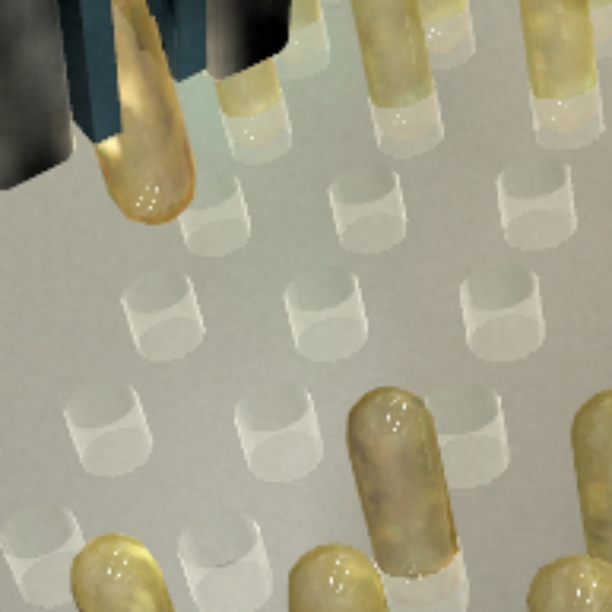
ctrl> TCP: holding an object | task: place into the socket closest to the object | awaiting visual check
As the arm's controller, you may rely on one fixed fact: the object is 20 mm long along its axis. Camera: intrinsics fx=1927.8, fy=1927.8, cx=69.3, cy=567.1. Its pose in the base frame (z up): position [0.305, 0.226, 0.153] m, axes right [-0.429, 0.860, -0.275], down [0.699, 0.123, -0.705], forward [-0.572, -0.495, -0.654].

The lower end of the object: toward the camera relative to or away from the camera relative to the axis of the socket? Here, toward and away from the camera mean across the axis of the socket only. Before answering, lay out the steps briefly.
Lower end at (162, 215), socket at (218, 539)
Gap along the axis ≈ 26.3 mm
Pushed straight in, it lands at (245, 494)
Its miss has a component of 34.8 px away from the camera
Scale that way ≈ 8.53 px/mm
Offset = 34.8 / 8.53 = 4.1 mm
=> away
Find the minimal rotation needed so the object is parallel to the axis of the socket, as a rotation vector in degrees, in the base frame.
[3, -4, 0]
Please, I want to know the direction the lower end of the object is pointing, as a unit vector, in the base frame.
[-0.08, -0.05, -1.00]
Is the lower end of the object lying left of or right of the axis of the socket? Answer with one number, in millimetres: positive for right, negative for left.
+3.0
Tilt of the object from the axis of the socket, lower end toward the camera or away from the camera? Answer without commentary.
away
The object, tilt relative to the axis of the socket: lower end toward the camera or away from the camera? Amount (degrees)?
away, 5 degrees
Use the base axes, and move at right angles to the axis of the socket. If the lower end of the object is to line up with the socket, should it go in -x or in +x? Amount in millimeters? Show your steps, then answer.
Move right ≈ -3.0 mm, along [-0.56, 0.83, 0.00]
Move away from the camera ≈ -4.1 mm, along [-0.83, -0.56, 0.00]
x: -3.0 × -0.56 + -4.1 × -0.83 = 5.1 mm
=> +x, 5.1 mm
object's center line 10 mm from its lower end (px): (127, 95)
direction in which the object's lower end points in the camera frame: [0.26, 0.64, 0.72]
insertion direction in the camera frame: [0.28, 0.70, 0.65]
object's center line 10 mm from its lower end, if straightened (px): (125, 88)
